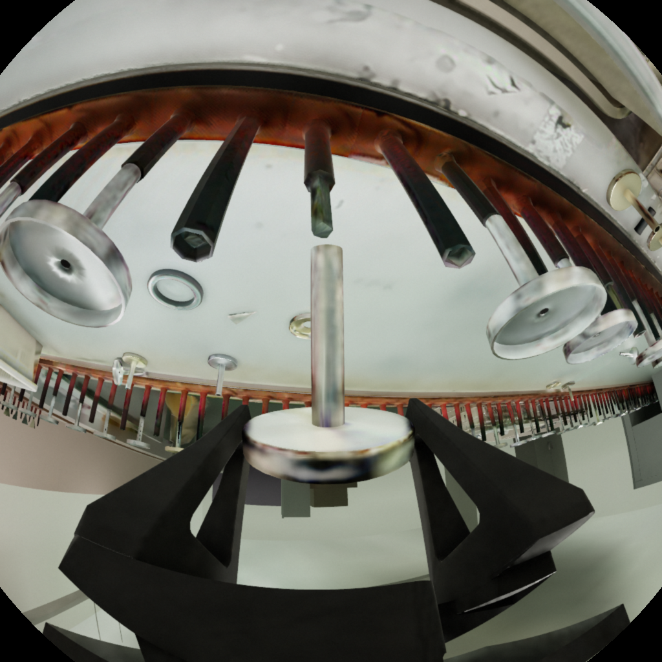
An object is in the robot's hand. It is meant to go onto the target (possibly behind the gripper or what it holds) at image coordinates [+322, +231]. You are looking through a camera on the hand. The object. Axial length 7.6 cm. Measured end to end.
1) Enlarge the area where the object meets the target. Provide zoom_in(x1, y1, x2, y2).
zoom_in(240, 190, 390, 340)
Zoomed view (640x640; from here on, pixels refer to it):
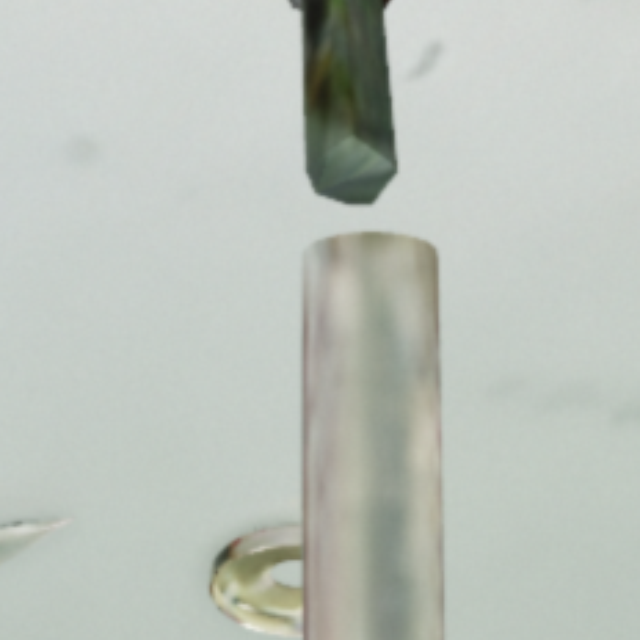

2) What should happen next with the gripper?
Swing the object's rear end 28 degrees to the near side, pivoting on its leading end. Move the object 1.7 mm left and 0.8 mm to the near side. Then guide it straight on.

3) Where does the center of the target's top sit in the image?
(351, 177)

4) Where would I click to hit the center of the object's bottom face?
(370, 255)

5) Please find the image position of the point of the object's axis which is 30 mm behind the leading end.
(372, 583)

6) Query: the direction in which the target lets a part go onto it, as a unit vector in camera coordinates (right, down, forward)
[-0.03, -0.86, 0.51]

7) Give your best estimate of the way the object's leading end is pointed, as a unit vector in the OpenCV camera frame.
[-0.01, -1.00, 0.05]

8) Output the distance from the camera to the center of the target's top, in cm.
12.1 cm

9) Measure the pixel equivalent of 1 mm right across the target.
10.4

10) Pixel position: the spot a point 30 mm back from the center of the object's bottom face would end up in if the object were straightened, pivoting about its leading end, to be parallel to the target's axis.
(376, 525)

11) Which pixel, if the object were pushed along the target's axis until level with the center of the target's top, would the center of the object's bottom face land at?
(368, 184)

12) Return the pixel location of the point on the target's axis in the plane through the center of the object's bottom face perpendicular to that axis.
(351, 248)
